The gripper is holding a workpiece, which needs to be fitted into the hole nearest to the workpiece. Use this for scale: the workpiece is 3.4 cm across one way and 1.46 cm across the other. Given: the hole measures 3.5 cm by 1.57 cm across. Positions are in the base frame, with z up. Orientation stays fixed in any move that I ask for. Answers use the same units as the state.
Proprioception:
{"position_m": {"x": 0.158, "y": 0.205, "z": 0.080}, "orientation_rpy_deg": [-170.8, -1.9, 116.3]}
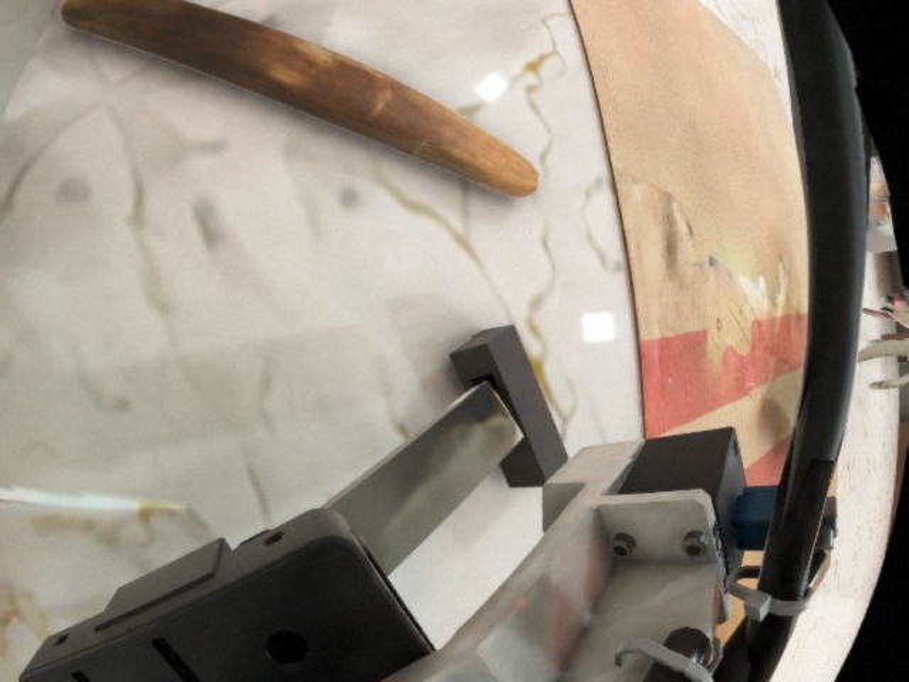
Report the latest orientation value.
[-170.8, -1.9, 116.3]
